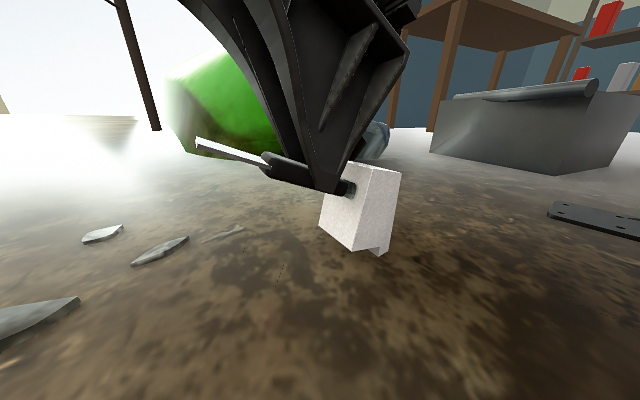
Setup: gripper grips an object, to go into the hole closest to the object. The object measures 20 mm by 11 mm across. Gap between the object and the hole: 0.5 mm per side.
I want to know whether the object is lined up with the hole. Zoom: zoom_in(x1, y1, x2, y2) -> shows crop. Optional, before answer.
zoom_in(250, 120, 410, 280)
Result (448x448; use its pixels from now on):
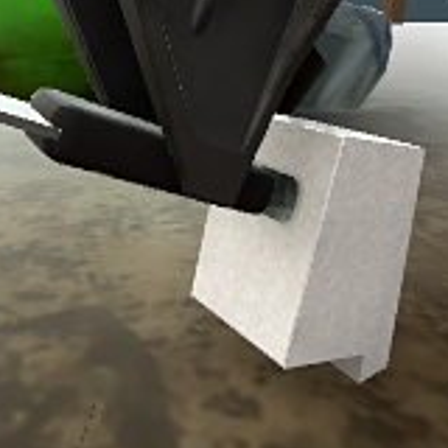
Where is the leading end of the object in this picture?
(253, 186)
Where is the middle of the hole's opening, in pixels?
(268, 192)
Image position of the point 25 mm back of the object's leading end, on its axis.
(171, 160)
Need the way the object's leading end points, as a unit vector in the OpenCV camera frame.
[0.78, 0.18, 0.60]
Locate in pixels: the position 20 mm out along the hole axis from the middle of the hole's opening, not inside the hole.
(205, 188)
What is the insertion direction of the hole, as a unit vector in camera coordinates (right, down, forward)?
[0.82, 0.02, 0.57]
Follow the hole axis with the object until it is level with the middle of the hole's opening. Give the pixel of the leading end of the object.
(276, 187)
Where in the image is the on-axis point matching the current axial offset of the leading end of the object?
(245, 190)
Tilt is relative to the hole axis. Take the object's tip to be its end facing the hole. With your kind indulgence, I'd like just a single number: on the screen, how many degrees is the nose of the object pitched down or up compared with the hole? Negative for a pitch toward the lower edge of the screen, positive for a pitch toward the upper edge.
-10°
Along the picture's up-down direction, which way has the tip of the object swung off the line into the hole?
Downward
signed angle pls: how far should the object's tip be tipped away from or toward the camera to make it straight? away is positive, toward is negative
-2°
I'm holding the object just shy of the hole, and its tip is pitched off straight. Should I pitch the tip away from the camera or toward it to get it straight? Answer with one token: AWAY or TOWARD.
TOWARD
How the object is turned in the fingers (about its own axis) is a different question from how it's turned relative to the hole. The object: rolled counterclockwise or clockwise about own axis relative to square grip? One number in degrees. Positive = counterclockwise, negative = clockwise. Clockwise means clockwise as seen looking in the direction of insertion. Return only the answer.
-10
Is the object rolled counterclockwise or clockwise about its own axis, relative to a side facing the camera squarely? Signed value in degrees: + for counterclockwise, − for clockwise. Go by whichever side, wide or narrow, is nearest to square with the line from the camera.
-9
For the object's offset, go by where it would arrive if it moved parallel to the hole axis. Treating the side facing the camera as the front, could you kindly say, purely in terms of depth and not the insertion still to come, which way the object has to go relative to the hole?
Toward the back
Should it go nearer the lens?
No
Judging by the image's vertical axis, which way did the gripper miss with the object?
Up
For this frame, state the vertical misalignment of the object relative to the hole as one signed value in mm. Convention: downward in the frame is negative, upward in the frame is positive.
+1.3 mm
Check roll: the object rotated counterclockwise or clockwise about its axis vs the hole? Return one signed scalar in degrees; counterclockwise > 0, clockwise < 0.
-5
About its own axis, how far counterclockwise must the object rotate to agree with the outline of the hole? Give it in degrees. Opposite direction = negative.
5
